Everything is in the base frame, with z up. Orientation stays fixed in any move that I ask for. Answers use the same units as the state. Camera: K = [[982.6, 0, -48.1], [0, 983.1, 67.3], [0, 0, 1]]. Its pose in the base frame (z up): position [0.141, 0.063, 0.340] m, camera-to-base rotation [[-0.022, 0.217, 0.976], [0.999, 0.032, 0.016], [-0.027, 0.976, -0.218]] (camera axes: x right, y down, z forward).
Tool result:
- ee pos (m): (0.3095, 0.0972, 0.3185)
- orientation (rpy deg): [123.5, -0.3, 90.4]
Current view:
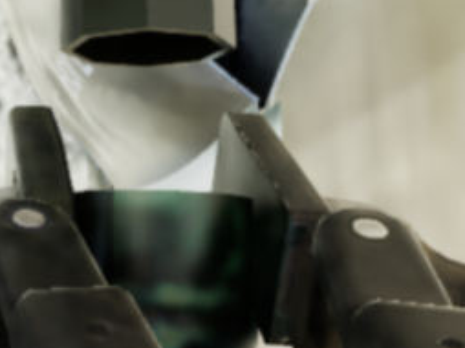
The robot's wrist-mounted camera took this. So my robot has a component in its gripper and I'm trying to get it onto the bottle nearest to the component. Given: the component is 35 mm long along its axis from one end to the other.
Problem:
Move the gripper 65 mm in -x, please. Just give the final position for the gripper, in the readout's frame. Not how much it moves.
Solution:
(0.2445, 0.0972, 0.3185)
